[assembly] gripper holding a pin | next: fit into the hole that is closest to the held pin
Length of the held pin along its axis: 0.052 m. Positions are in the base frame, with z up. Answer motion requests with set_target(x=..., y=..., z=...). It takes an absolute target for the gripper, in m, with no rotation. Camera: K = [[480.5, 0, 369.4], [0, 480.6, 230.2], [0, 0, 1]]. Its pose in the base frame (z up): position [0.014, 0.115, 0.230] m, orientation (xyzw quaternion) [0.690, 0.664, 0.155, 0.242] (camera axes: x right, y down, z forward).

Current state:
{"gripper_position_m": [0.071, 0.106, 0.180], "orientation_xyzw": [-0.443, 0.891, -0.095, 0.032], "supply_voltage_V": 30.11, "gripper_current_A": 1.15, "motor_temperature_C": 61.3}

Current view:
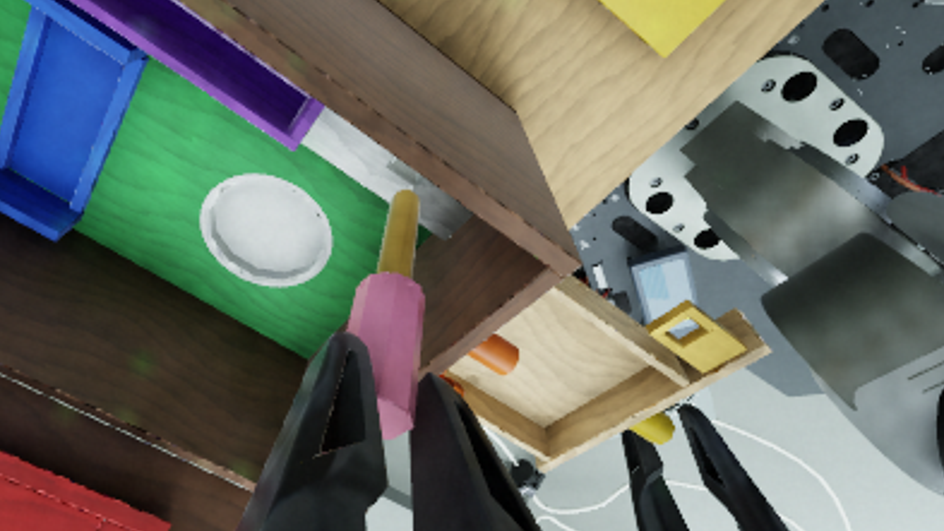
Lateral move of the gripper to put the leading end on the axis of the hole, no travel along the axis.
set_target(x=0.069, y=0.107, z=0.180)
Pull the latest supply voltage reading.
30.11 V
